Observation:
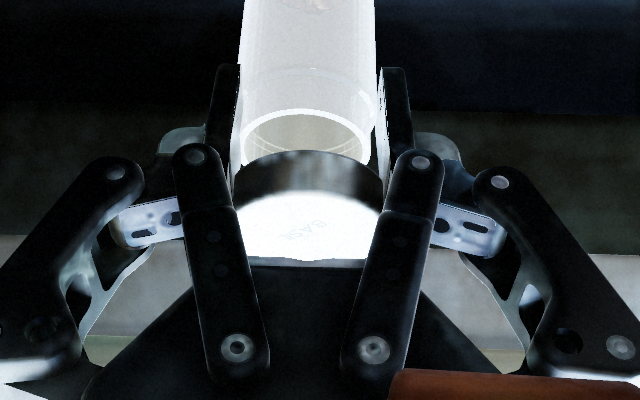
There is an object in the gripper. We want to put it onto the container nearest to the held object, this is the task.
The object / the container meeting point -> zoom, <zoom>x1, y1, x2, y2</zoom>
<zoom>190, 30, 440, 280</zoom>
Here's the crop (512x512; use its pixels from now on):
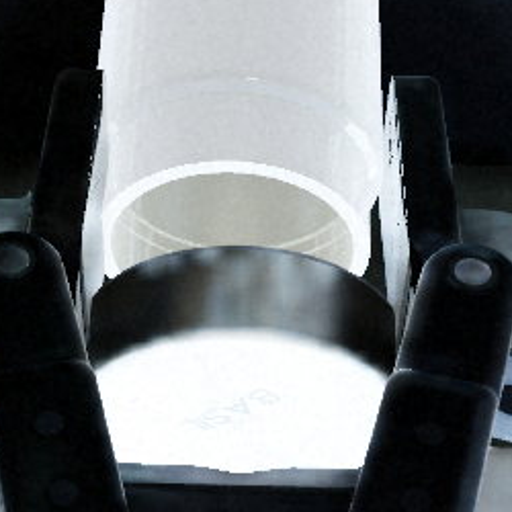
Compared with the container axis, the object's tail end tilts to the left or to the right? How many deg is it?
0.5 deg right
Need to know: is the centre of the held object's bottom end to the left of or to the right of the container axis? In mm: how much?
2 mm right
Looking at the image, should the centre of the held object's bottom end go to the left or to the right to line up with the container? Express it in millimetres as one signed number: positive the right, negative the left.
-2
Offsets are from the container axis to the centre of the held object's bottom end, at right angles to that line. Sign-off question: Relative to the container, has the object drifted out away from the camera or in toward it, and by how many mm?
Out away from the camera, 5 mm
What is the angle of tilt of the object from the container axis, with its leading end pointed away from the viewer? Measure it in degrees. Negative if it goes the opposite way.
-2.4
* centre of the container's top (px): [232, 251]
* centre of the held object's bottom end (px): [241, 335]
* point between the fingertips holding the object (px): [248, 122]
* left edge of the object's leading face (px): [81, 329]
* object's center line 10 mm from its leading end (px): [239, 398]
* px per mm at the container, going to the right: 7.2
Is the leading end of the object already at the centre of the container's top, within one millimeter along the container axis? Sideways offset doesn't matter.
no
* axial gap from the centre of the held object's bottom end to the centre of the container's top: 11 mm
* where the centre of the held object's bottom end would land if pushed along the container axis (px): [244, 271]
